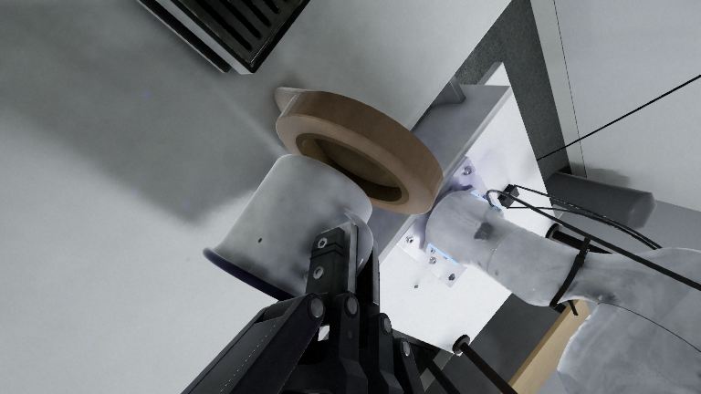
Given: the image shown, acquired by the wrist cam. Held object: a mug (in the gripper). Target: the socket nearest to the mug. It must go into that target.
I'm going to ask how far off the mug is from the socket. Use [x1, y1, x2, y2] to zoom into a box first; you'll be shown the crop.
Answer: [210, 80, 490, 360]
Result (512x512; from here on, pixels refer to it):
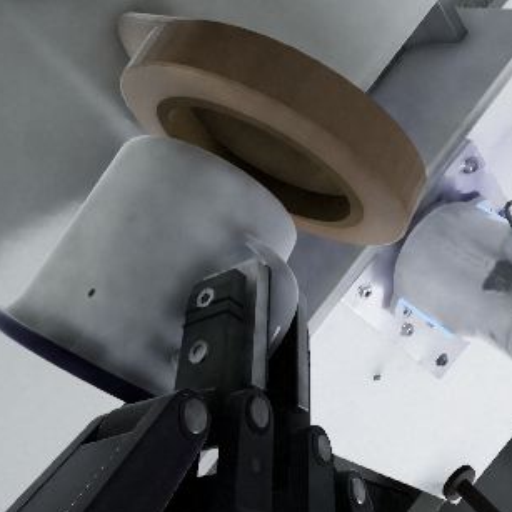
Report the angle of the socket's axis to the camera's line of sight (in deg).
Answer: 72°
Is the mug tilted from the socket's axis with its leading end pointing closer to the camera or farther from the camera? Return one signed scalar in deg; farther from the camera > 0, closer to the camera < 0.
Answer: 6
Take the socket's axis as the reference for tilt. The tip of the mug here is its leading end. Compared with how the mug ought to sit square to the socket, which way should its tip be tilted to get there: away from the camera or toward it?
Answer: Toward it
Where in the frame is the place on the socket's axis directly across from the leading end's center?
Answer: (239, 201)
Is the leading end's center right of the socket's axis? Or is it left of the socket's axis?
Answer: left
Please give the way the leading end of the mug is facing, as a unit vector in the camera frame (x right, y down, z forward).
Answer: [0.44, -0.83, 0.33]
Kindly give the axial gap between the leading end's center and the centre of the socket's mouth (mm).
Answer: 15.0 mm
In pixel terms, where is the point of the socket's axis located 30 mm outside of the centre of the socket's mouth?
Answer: (221, 233)
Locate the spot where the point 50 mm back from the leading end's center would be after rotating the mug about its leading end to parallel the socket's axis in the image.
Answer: (152, 297)
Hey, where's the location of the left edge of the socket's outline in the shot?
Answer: (168, 118)
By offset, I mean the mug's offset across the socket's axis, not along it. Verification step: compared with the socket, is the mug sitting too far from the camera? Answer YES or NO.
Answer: YES
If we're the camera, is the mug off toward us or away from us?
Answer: away from us
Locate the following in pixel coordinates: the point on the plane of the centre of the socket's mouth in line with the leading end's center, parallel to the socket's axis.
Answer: (230, 161)
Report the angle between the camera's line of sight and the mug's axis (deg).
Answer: 71°
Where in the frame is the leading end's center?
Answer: (213, 191)
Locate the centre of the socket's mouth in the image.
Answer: (257, 170)
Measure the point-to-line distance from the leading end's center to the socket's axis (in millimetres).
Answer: 14.2 mm
